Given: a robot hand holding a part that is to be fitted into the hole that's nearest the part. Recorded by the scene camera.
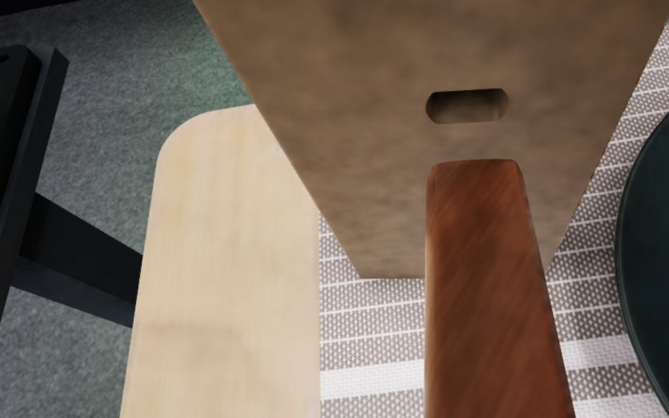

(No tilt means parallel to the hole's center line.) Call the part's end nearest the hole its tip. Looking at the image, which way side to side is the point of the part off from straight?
Left

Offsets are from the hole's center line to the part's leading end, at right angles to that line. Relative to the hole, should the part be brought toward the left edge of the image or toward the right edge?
It should be brought toward the left edge.

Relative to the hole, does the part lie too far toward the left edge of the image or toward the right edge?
It lies too far toward the right edge.

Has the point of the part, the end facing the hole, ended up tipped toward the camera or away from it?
Away from it

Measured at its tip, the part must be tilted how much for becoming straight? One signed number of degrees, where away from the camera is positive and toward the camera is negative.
-27°

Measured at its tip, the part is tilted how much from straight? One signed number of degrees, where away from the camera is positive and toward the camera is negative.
+27°

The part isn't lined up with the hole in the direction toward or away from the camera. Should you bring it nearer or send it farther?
Farther
